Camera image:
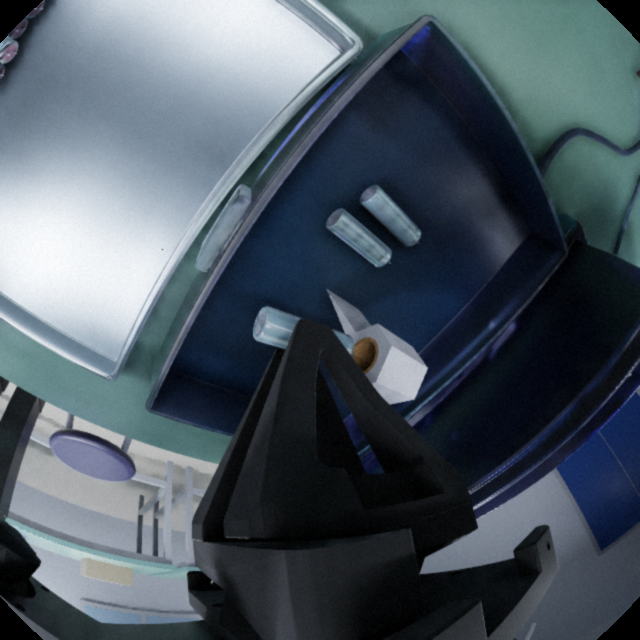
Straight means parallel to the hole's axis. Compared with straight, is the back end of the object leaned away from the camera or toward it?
Away from the camera
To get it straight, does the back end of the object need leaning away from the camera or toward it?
Toward the camera
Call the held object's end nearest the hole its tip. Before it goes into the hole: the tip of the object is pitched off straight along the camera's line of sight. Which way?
Toward the lens
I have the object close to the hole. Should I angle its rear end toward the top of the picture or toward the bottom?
Top
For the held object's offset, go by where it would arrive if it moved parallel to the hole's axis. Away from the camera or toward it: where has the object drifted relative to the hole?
Away from it
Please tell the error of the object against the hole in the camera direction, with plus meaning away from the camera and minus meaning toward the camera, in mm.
+1.9 mm
